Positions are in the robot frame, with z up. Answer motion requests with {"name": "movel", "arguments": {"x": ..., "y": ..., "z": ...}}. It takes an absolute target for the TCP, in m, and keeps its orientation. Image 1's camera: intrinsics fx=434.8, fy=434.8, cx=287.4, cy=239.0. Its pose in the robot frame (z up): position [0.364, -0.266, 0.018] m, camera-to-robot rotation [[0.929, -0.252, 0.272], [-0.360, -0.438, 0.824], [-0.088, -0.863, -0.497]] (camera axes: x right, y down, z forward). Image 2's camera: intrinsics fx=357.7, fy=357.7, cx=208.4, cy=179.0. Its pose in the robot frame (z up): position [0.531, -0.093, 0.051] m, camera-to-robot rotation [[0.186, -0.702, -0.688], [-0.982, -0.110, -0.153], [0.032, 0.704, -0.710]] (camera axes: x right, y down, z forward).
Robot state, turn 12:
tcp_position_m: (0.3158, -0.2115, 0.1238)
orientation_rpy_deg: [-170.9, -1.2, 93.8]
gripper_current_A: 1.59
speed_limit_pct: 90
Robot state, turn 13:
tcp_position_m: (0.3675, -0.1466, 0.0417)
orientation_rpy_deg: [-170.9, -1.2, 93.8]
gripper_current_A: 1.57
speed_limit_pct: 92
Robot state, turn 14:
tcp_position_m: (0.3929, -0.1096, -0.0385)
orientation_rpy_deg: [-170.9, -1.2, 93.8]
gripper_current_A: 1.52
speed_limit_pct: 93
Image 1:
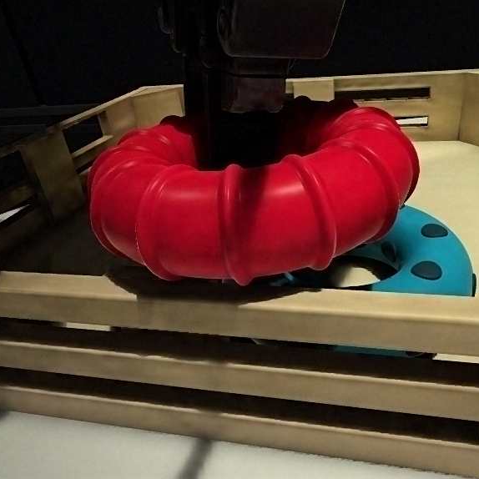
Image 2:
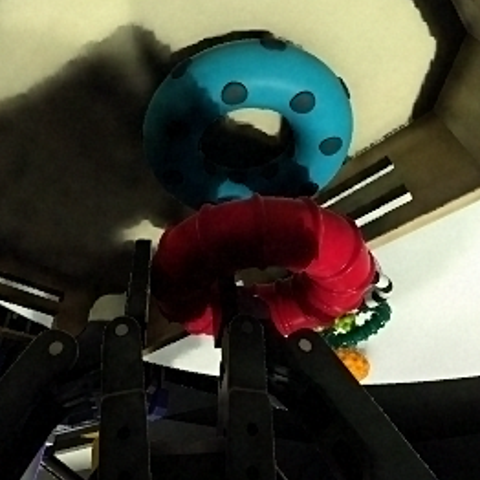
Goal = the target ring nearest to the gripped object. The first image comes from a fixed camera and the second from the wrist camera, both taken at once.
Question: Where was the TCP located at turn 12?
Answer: (0.3158, -0.2115, 0.1238)

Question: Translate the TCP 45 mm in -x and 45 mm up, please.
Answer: {"name": "movel", "arguments": {"x": 0.3479, "y": -0.1096, "z": 0.0065}}

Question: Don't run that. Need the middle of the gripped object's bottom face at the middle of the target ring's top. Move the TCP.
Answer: {"name": "movel", "arguments": {"x": 0.4262, "y": -0.1009, "z": -0.0608}}
